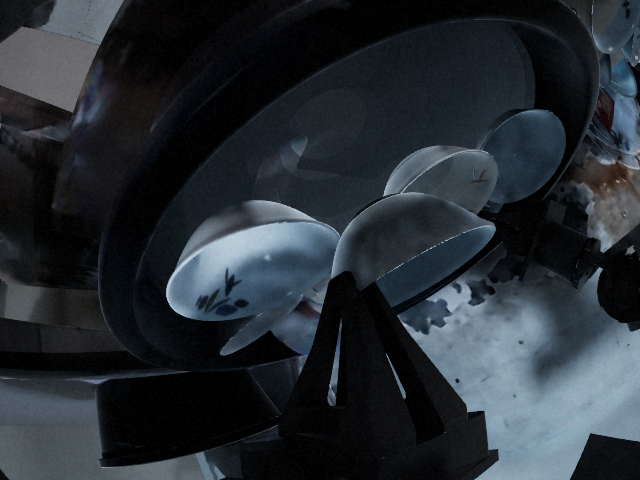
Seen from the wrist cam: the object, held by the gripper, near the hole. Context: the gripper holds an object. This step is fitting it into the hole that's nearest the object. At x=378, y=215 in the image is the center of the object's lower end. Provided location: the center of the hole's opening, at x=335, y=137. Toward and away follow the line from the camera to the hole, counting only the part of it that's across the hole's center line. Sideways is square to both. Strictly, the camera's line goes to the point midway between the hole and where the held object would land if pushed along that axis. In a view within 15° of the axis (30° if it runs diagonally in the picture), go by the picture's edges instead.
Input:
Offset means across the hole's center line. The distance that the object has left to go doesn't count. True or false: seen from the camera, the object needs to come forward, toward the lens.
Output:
True

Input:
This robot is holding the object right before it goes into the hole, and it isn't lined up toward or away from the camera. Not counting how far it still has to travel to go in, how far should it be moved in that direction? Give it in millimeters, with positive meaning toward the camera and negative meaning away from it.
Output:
+8.2 mm

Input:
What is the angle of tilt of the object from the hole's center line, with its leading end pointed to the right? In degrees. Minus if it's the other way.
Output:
2

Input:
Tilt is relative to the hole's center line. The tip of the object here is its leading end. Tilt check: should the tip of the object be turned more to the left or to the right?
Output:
left

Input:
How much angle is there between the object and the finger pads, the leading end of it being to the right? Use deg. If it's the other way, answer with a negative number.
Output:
-15

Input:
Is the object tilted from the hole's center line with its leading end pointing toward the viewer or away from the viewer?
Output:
Toward

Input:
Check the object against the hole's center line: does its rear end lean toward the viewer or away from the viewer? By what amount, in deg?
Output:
Away, 2°

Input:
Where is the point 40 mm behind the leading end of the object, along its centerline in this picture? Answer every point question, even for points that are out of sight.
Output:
x=410, y=270

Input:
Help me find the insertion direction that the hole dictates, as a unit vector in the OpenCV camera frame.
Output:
[-0.40, -0.79, 0.46]

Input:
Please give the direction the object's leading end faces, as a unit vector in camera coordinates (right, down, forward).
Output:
[-0.38, -0.82, 0.43]

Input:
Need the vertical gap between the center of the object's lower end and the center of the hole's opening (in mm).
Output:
67.5 mm

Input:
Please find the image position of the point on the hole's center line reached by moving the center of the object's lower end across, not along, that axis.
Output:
x=384, y=205

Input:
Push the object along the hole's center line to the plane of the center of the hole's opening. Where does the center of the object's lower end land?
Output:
x=333, y=148
